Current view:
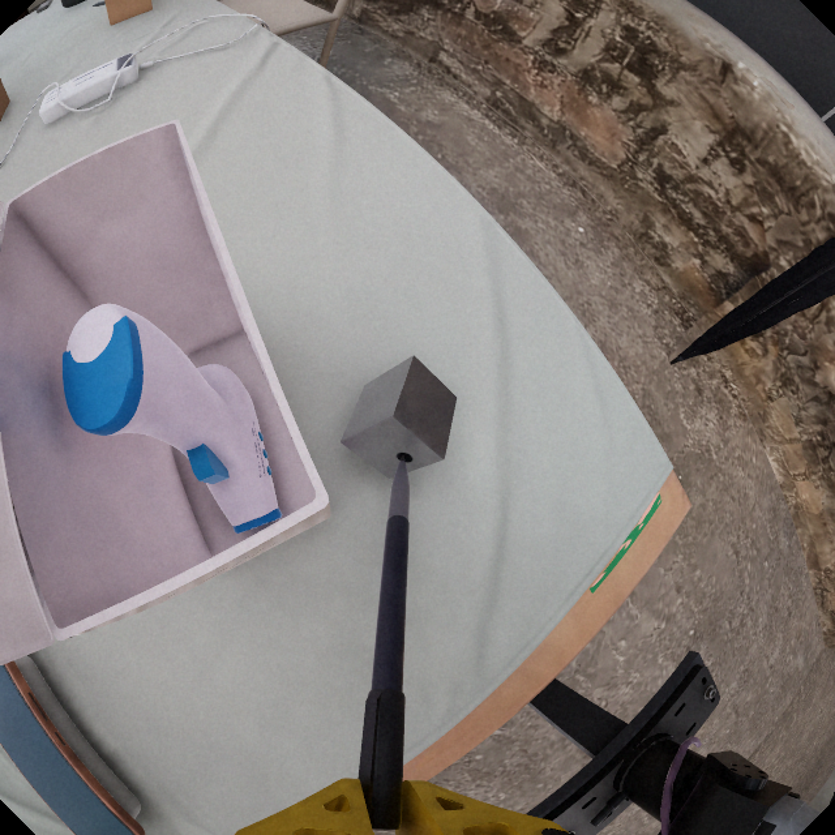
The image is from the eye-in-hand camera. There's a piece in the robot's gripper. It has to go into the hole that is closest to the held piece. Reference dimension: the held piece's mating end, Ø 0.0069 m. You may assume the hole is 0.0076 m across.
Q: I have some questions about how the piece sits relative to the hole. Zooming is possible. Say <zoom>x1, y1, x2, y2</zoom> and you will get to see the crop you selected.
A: <zoom>320, 390, 460, 530</zoom>
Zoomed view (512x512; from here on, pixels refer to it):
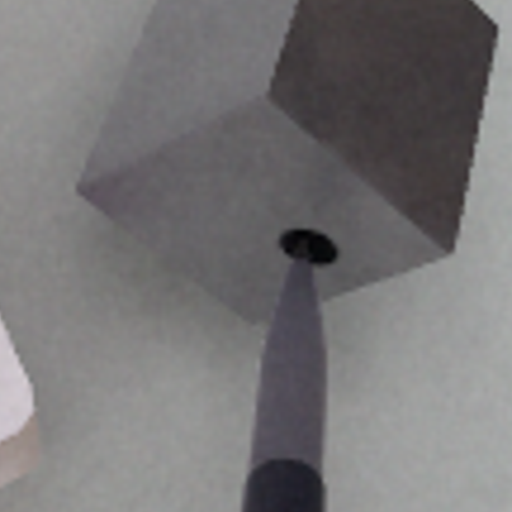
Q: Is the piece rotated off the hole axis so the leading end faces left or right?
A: left
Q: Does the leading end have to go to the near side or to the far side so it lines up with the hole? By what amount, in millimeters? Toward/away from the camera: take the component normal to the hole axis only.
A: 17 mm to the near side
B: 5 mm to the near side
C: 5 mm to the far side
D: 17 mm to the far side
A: C
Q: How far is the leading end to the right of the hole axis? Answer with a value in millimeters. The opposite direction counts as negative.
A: -1
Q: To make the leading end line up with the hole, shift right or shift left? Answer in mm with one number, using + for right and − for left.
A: 1
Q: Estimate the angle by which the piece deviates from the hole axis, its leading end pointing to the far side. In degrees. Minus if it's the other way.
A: 18
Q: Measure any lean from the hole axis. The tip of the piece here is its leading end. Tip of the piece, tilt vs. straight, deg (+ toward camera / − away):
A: -18°
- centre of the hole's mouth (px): (308, 247)
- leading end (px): (302, 243)
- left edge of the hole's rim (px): (280, 239)
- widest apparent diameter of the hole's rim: 59 px
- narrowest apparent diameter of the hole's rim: 33 px
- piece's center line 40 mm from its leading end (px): (284, 476)
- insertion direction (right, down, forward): [0.21, -0.73, 0.65]
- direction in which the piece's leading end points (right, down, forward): [0.02, -0.53, 0.85]
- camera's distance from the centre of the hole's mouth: 18.6 cm
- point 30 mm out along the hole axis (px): (251, 447)
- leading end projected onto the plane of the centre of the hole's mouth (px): (307, 225)
